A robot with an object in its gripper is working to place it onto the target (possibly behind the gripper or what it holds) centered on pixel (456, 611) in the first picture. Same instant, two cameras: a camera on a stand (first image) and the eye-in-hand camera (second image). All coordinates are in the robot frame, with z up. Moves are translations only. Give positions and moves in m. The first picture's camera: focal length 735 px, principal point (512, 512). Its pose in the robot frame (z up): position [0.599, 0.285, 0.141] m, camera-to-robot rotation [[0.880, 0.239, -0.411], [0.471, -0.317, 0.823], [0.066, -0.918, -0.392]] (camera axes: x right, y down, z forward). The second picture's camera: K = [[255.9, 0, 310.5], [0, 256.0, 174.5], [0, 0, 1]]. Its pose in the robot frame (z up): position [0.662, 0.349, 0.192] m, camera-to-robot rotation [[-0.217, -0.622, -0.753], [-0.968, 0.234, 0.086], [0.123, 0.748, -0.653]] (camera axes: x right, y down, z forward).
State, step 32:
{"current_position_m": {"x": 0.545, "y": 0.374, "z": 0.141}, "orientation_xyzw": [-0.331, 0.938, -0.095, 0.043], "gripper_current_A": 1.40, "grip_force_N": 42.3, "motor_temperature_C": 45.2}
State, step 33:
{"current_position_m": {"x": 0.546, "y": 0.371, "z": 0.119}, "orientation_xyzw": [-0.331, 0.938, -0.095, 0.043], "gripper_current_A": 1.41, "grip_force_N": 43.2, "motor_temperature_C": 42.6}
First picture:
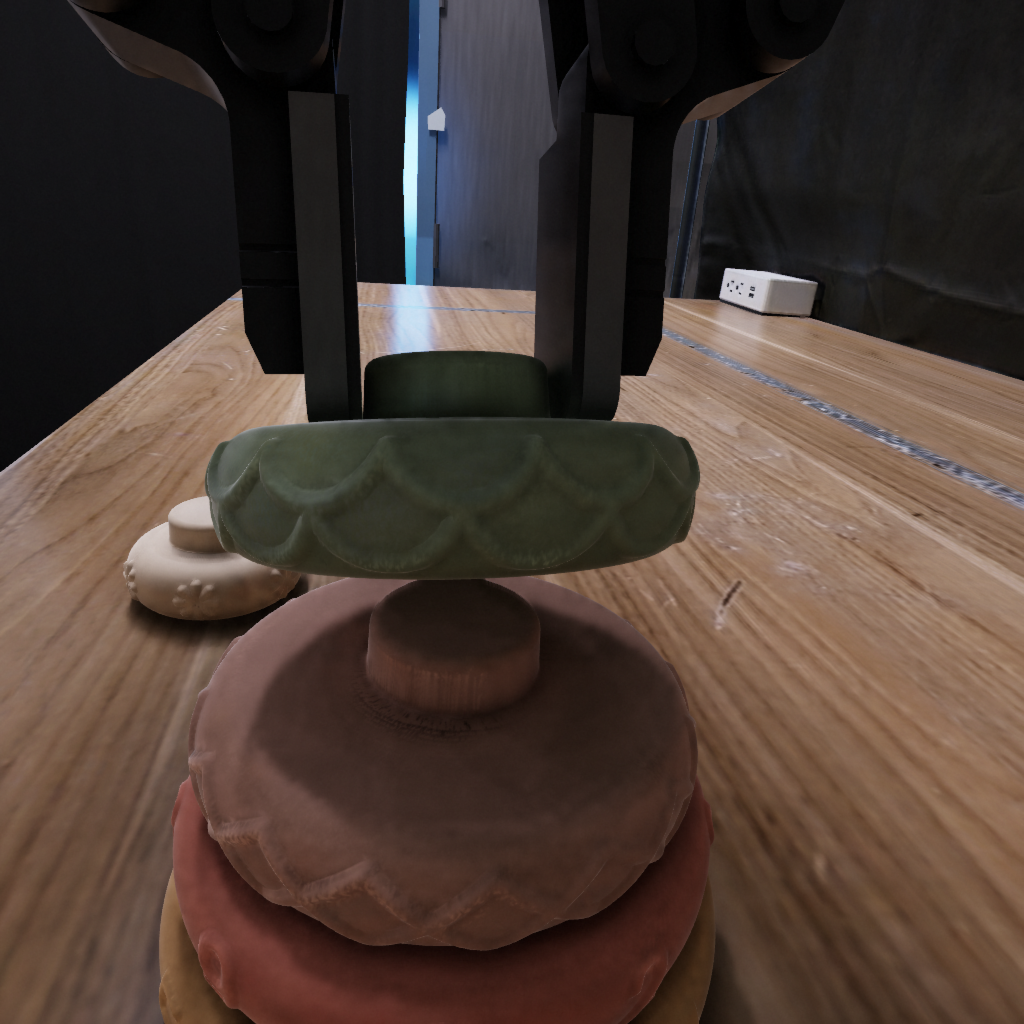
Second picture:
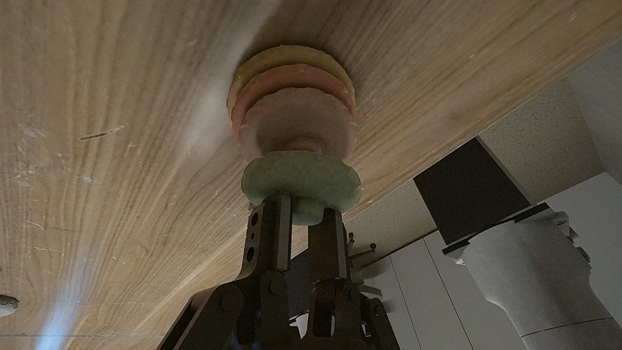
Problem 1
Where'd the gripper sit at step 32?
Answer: {"x": 0.545, "y": 0.374, "z": 0.141}
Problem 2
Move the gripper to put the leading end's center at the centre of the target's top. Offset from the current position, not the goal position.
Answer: {"x": 0.000, "y": 0.000, "z": -0.011}
